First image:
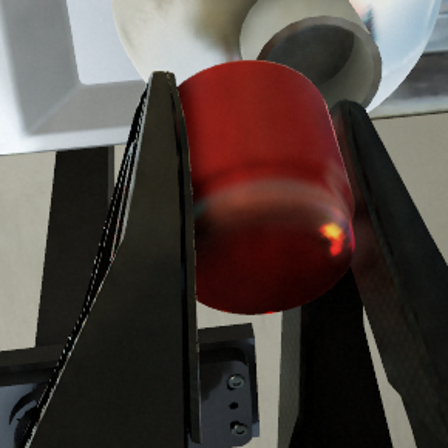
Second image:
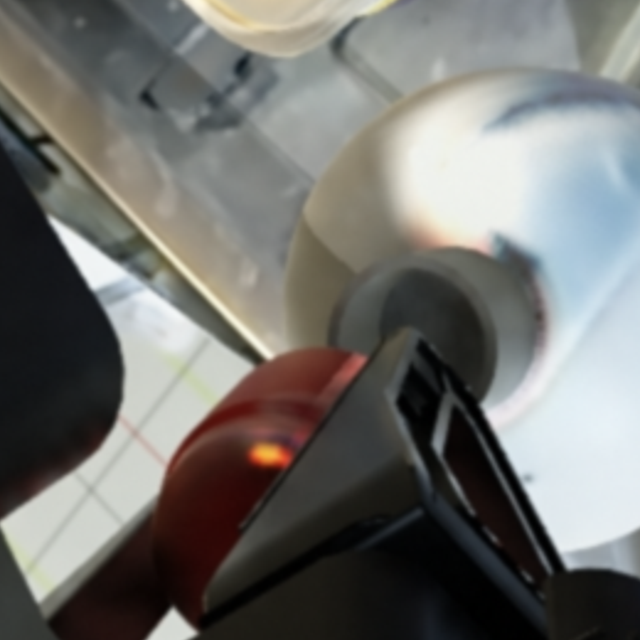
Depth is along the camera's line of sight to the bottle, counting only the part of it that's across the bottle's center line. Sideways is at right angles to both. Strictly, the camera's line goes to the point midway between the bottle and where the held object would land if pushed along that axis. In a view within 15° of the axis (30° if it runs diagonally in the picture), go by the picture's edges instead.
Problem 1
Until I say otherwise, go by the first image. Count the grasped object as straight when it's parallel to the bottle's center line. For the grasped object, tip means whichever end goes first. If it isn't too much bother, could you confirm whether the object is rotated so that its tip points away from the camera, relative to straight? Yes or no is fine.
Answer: No
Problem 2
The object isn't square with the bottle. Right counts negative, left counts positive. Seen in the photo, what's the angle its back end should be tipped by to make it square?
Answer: -4°
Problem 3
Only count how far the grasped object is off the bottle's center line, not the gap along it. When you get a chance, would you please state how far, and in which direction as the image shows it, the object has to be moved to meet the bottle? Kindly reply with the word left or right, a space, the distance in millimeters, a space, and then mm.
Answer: right 14.5 mm
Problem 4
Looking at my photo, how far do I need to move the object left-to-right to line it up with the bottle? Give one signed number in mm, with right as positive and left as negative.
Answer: +14.5 mm
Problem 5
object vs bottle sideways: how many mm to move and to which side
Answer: 14.5 mm, right
